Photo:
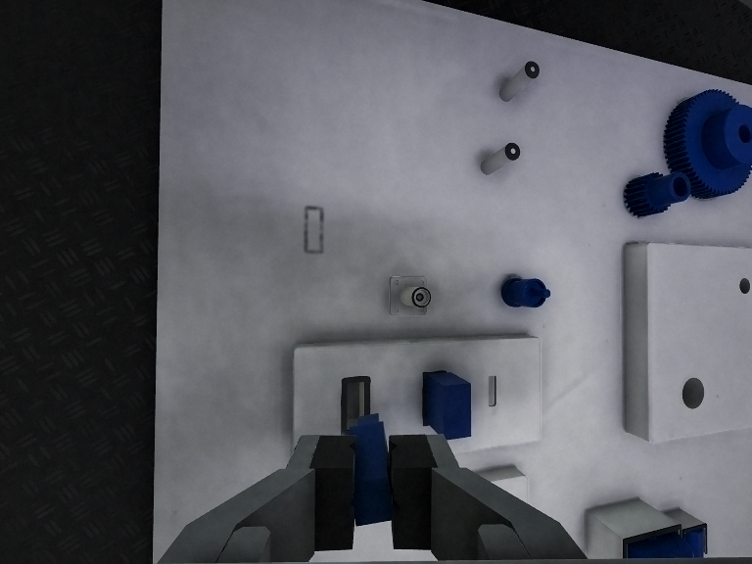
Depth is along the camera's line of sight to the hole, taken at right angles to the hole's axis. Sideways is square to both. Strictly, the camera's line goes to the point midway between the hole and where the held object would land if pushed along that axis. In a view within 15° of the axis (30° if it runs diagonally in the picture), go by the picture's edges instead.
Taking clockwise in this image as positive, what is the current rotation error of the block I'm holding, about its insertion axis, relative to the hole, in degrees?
-10°
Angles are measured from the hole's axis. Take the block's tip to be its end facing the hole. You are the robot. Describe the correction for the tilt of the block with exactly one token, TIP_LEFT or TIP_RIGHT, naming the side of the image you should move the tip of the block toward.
TIP_LEFT
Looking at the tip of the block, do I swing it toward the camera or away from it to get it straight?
Toward
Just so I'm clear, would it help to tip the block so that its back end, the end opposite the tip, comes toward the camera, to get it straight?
No
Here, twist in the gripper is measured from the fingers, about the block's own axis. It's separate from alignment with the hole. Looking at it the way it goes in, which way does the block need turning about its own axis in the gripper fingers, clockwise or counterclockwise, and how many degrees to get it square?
10° clockwise
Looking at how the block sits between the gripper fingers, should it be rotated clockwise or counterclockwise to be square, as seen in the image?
Clockwise
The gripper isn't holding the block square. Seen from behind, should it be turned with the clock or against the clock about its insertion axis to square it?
It should be turned with the clock.
